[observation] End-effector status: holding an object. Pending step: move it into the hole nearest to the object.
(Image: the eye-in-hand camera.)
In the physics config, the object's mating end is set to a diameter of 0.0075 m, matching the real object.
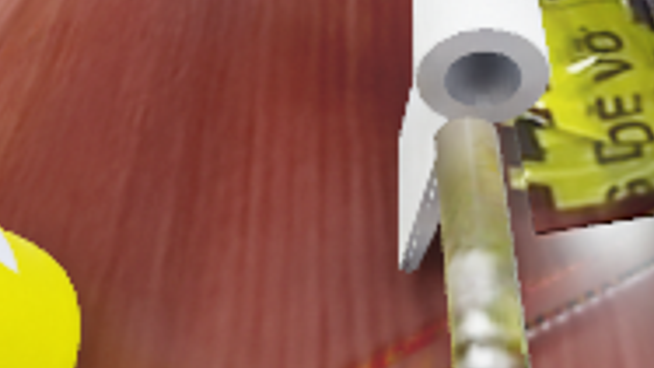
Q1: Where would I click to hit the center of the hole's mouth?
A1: (483, 80)

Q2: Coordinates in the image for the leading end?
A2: (465, 136)

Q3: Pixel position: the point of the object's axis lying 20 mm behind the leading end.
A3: (485, 300)

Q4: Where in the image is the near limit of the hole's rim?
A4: (481, 51)

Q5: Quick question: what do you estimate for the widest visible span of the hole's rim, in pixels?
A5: 78 px

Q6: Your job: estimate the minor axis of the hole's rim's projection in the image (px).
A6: 56 px

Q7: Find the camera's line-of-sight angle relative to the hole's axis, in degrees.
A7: 45 deg

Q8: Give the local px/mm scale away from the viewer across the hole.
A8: 5.8

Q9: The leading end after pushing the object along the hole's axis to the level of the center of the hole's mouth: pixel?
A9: (461, 80)

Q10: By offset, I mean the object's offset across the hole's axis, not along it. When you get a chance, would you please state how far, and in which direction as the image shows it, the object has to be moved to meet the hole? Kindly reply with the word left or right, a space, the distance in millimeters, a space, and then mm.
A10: right 2.7 mm

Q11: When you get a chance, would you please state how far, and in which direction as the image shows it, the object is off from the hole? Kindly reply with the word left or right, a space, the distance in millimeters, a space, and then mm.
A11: left 2.7 mm

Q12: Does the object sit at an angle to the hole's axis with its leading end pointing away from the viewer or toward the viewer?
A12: toward

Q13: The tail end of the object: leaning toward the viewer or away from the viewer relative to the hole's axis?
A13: away

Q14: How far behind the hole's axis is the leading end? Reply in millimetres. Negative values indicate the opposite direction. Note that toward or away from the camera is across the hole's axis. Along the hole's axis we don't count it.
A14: -0.4
